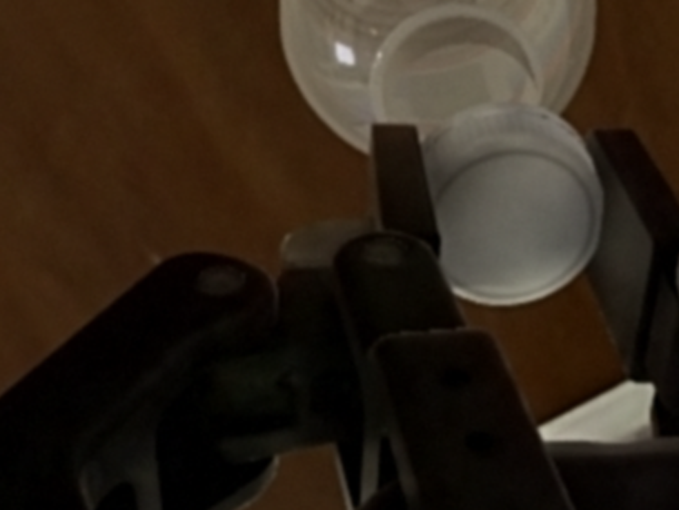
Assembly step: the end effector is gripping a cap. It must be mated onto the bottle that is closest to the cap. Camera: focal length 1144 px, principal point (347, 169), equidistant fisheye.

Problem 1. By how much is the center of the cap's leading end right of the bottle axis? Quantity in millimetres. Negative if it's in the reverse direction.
+2.3
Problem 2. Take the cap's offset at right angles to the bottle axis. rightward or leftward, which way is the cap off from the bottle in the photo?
rightward
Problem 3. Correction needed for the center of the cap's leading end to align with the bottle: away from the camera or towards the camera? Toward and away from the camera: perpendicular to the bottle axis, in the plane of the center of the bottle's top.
towards
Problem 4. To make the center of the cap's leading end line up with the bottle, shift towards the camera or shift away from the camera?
towards
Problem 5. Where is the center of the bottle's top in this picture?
(464, 114)
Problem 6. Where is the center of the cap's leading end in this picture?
(499, 188)
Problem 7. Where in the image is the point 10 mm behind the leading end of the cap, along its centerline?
(509, 220)
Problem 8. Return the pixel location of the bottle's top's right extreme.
(538, 94)
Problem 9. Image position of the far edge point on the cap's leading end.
(519, 266)
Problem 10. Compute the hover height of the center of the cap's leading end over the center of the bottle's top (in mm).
16.6 mm
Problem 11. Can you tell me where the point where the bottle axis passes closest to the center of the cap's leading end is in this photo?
(476, 161)
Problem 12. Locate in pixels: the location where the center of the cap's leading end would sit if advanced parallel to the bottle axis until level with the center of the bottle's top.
(485, 139)
